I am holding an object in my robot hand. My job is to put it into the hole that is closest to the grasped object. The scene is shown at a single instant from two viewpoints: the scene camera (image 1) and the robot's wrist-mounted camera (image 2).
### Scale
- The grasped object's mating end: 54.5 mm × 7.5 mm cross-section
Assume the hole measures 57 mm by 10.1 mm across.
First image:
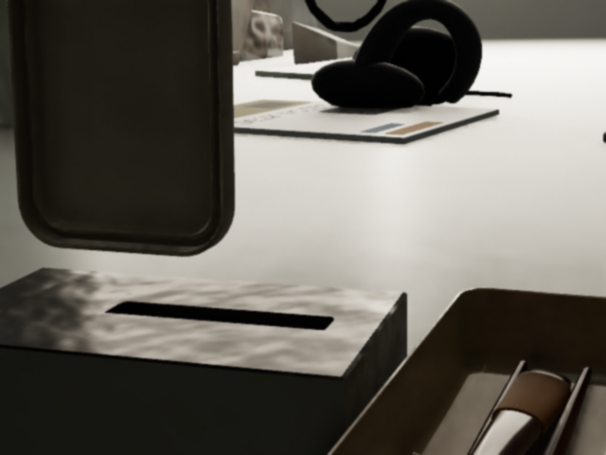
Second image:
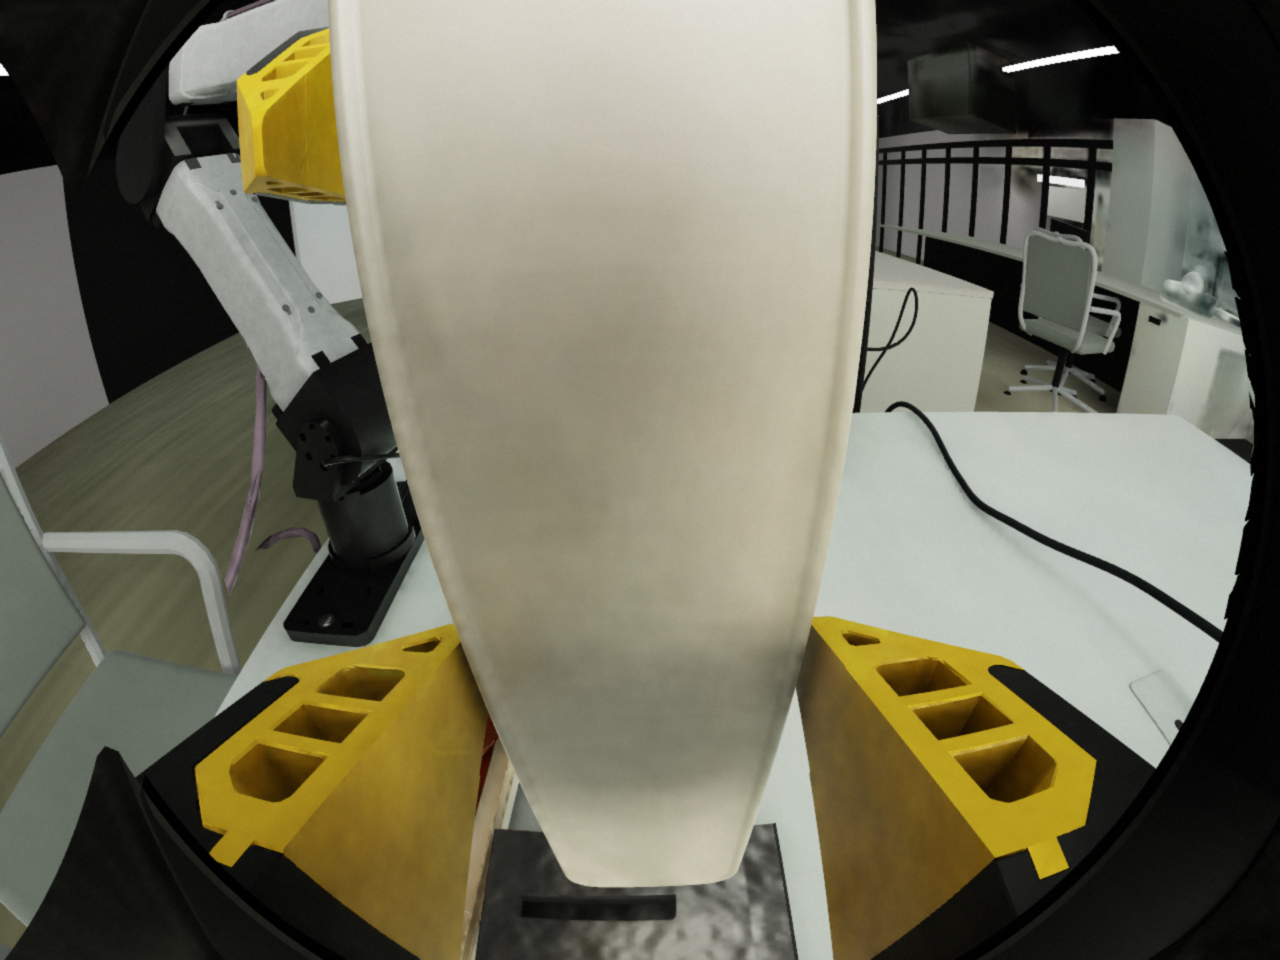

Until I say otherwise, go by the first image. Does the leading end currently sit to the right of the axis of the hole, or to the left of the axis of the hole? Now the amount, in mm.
20.9 mm left
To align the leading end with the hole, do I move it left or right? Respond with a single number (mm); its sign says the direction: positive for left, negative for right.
-20.9
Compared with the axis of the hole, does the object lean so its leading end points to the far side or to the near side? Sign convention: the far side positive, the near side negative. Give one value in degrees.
-3
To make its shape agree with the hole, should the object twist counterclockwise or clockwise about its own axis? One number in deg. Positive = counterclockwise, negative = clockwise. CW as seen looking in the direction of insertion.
0
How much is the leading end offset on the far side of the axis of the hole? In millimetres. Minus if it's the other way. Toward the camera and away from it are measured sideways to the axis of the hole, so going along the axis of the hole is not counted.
+3.4
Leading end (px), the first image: [127, 250]
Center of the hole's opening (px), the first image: [218, 314]
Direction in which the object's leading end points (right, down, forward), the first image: [0.00, 0.98, 0.17]
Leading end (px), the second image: [651, 877]
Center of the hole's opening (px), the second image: [594, 907]
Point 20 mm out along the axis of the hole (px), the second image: [588, 890]
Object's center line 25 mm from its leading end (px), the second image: [649, 854]
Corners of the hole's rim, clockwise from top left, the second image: [516, 891], [676, 894], [677, 919], [513, 916]
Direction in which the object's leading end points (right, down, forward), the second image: [0.04, 0.84, 0.54]
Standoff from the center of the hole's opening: 16.6 mm
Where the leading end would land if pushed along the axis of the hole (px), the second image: [652, 892]
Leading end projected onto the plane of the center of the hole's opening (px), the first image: [131, 316]
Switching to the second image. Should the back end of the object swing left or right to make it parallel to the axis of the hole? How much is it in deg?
1 deg right
